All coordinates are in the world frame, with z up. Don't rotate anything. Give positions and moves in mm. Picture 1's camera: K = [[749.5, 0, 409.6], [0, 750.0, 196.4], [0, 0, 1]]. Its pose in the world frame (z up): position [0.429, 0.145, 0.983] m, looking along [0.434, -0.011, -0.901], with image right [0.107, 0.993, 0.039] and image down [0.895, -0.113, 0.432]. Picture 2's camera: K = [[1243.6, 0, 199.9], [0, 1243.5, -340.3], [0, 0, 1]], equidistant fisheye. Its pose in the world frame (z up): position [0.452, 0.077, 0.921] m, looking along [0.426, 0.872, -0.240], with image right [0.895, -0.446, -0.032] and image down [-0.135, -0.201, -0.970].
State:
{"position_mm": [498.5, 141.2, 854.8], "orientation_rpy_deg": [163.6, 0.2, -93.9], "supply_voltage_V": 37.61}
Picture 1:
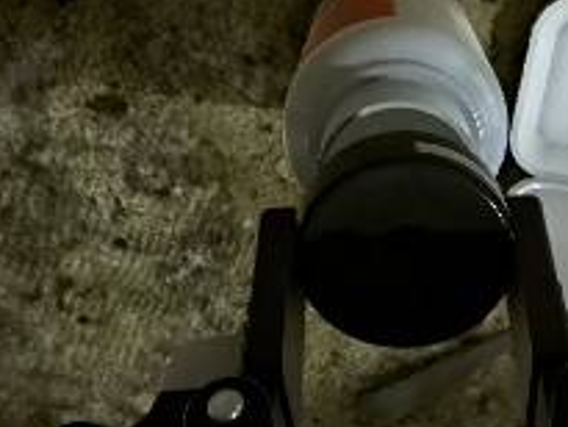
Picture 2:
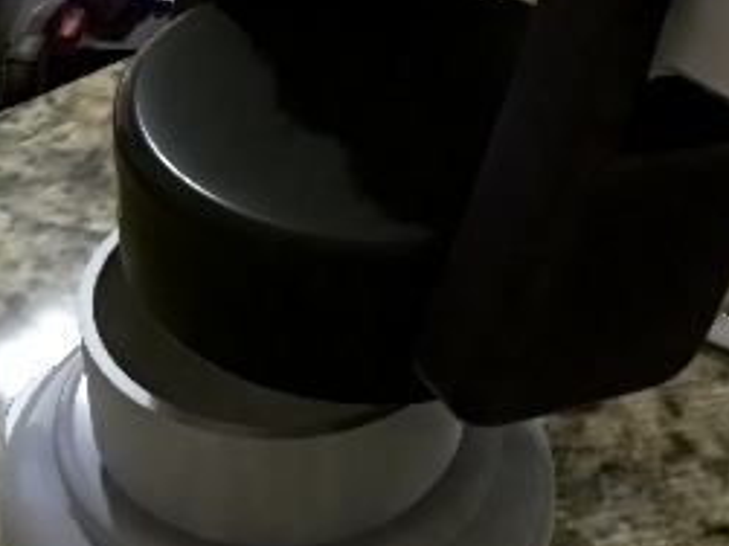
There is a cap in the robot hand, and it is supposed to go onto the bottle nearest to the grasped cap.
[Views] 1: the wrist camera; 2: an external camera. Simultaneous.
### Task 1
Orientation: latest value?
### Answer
[163.6, 0.2, -93.9]
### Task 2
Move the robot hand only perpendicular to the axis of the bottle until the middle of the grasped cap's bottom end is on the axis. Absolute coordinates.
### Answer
[490.0, 141.3, 854.8]
